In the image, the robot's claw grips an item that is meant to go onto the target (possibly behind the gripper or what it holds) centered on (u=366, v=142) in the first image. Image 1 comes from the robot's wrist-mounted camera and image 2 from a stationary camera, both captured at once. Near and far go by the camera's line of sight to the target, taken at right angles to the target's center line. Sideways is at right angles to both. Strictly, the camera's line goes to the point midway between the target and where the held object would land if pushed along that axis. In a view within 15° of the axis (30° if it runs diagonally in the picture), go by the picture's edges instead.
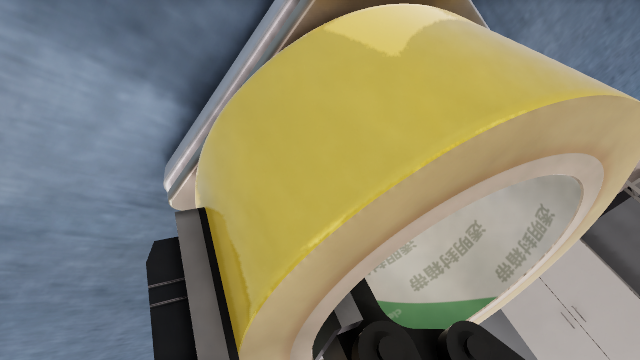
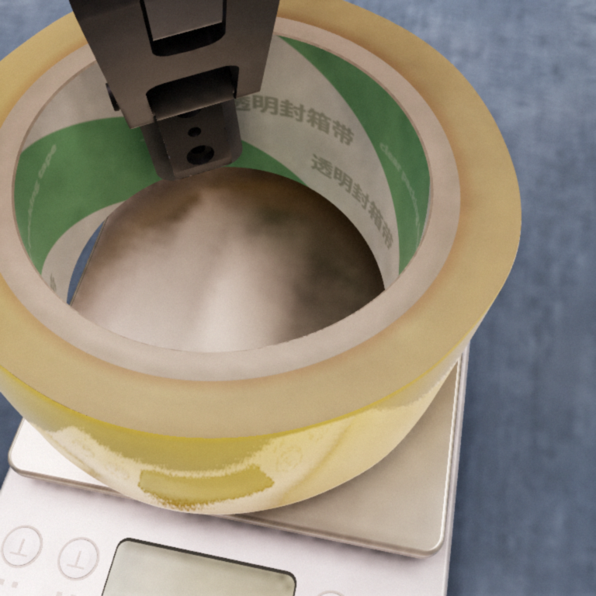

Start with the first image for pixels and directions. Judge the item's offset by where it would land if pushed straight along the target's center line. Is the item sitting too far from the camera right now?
Yes
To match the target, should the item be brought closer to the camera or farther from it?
Closer
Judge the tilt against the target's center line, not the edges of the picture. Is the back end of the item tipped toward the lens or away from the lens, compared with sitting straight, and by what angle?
Toward the lens, 3°
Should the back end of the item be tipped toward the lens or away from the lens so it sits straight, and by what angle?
Away from the lens, 3°
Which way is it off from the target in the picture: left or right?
Left
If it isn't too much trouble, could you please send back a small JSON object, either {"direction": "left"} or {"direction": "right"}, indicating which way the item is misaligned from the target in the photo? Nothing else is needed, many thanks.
{"direction": "left"}
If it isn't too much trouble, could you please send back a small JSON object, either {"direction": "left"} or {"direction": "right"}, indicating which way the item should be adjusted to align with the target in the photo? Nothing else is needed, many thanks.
{"direction": "right"}
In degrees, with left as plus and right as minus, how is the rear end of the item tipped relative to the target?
-4°
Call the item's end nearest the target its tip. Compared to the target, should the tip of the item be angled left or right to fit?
Right.
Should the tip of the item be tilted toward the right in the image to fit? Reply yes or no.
yes
